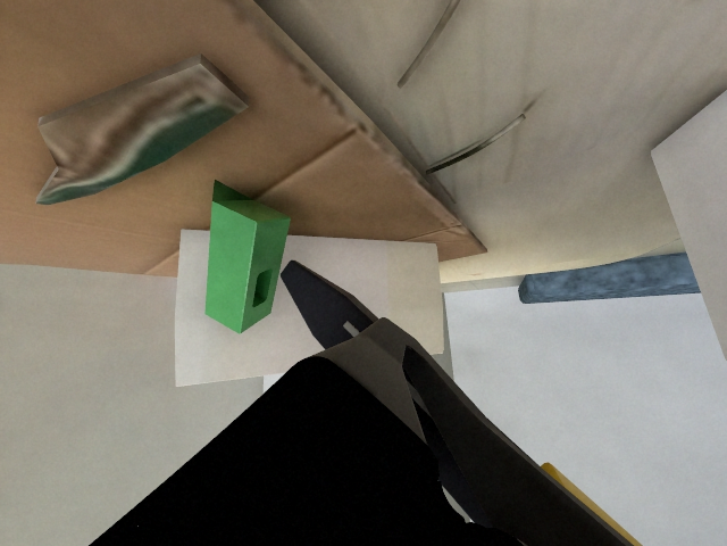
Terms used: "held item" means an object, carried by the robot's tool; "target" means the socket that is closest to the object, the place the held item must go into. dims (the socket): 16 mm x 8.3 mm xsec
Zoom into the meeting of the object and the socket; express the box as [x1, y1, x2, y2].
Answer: [190, 120, 420, 350]
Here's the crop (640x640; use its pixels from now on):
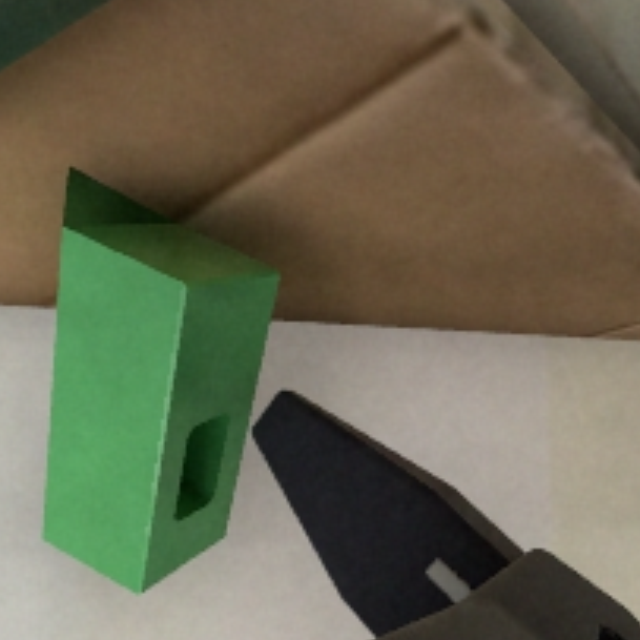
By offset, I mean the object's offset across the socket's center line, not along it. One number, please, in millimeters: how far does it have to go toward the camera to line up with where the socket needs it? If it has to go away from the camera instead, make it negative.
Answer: -5 mm
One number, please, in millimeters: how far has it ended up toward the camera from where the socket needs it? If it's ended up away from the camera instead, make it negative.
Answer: +5 mm
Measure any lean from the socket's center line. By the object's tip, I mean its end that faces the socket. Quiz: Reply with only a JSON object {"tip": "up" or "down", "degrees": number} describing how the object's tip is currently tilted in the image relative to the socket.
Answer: {"tip": "up", "degrees": 17}
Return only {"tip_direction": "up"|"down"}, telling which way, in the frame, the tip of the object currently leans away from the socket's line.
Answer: {"tip_direction": "up"}
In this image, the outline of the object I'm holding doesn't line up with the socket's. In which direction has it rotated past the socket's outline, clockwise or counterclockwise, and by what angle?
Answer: Clockwise, 16°.
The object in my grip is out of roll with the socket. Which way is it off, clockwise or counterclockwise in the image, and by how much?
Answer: Clockwise, by 16°.
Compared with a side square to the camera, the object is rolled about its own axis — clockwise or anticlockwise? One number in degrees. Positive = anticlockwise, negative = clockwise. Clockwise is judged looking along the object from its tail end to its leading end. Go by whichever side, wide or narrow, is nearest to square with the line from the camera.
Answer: 24
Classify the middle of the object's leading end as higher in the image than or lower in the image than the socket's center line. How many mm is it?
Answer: higher, 11 mm
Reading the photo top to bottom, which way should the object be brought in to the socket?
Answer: Toward the bottom
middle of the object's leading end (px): x=268, y=409
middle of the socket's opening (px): x=202, y=467
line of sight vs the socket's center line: 61°
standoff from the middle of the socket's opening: 7 mm
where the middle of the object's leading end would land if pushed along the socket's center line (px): x=228, y=389
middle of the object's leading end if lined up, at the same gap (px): x=240, y=487
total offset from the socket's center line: 12 mm
